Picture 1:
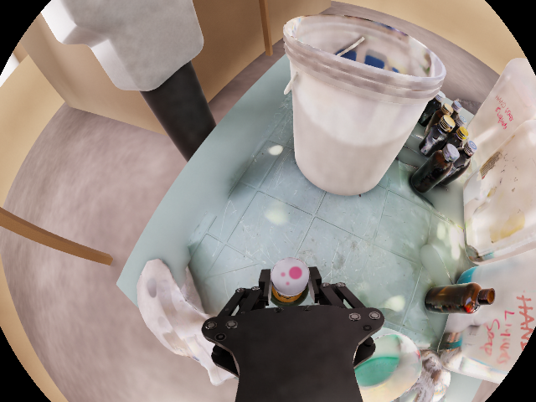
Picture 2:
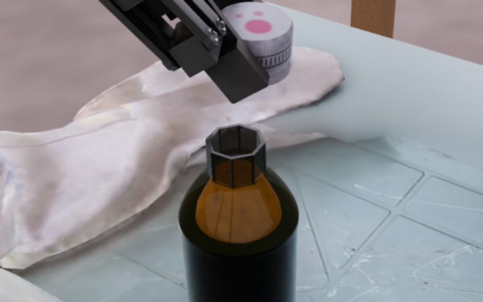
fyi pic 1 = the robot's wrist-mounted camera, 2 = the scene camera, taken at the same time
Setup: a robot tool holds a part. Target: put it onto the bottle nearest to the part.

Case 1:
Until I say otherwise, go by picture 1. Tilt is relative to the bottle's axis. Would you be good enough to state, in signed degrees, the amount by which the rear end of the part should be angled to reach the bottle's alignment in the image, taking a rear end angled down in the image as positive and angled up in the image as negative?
+4.1°
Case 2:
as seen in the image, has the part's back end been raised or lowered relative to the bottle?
it's been raised.
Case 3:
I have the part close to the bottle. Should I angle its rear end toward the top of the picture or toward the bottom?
Bottom
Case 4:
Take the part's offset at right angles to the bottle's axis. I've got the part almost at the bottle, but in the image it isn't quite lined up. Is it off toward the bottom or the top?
top
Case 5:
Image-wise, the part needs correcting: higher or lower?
Lower
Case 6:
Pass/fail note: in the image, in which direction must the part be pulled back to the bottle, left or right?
Left
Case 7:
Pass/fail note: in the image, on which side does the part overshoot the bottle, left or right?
Right
